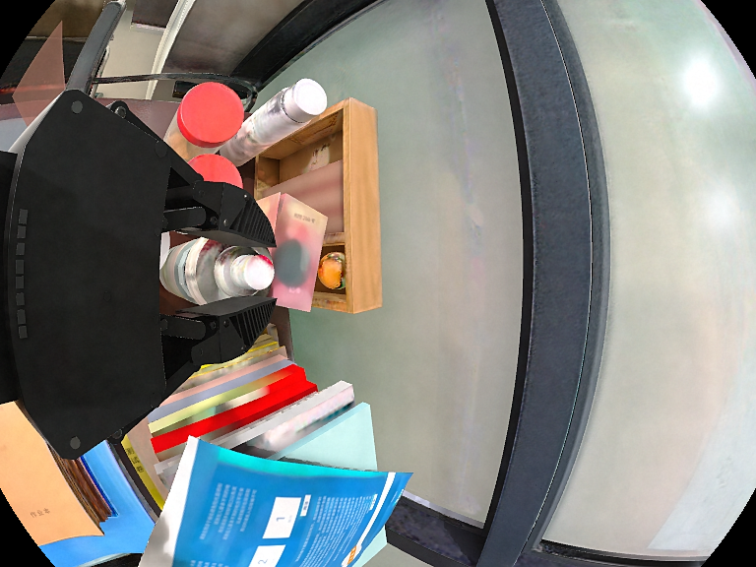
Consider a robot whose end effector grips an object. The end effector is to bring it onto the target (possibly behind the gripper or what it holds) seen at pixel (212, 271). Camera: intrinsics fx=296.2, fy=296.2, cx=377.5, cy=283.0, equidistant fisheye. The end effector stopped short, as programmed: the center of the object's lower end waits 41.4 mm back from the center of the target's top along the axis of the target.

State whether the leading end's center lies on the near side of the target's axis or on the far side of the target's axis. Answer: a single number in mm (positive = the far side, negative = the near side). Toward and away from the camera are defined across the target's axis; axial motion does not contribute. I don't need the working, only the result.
-3.6
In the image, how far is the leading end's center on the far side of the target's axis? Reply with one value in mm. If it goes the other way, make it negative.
-3.6
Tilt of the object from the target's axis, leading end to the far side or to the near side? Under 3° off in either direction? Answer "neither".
neither
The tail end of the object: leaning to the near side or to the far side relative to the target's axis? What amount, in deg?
Far side, 2°
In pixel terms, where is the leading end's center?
(224, 271)
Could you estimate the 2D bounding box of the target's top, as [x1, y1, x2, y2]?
[182, 239, 240, 303]
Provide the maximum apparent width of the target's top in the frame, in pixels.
64 px
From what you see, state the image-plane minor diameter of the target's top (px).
58 px
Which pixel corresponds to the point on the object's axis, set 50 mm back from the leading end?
(255, 272)
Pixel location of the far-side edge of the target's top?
(240, 272)
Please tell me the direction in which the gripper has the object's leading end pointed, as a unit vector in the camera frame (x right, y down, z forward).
[-0.78, -0.04, 0.62]
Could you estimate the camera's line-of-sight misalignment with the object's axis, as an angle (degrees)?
22°
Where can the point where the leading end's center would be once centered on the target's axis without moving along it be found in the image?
(228, 272)
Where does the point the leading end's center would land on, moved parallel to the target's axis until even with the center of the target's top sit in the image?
(208, 270)
